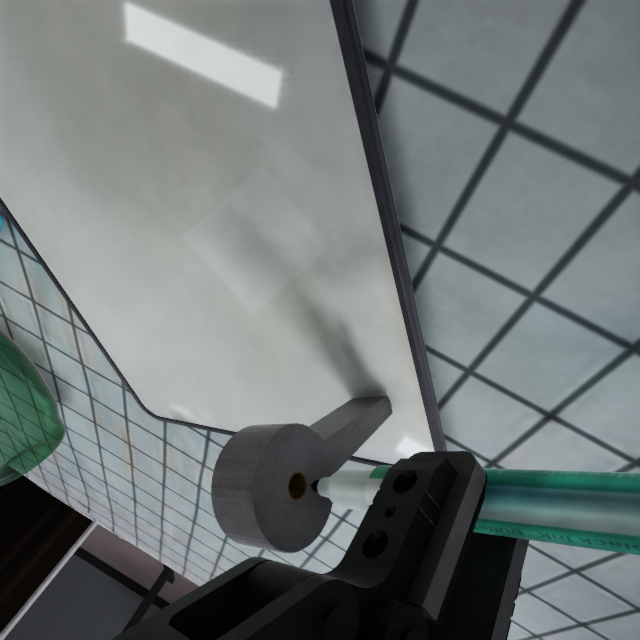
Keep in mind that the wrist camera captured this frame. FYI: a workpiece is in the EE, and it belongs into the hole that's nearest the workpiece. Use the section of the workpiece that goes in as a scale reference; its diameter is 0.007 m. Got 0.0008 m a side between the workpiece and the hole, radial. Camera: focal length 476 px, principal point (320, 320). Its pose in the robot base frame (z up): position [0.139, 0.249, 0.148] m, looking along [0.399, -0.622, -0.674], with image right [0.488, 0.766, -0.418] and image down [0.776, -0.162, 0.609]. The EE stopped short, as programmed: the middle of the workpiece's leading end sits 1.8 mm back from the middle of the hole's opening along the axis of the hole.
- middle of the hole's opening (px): (297, 485)
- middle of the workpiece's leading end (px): (311, 485)
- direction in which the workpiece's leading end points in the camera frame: [-0.63, 0.21, 0.75]
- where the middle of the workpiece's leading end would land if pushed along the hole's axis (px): (307, 485)
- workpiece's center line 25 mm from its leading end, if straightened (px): (370, 490)
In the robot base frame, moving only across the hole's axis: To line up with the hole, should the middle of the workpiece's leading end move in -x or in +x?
-x
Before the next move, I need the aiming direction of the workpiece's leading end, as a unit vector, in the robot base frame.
[0.15, -0.98, -0.11]
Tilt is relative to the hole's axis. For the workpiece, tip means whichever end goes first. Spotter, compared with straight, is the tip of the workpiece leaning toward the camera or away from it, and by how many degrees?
Away from the camera, 11°
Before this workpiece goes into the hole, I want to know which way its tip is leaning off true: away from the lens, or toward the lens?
Away from the lens
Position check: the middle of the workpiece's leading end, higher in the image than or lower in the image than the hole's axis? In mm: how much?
higher, 0.4 mm
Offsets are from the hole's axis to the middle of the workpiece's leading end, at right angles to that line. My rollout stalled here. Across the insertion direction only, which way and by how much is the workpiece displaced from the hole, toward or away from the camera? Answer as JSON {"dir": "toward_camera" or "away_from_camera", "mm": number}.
{"dir": "away_from_camera", "mm": 5.5}
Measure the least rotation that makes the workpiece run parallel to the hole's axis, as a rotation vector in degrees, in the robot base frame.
[-7, 0, -9]
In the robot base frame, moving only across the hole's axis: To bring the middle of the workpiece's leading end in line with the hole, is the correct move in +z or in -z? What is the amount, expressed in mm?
+z, 3.4 mm
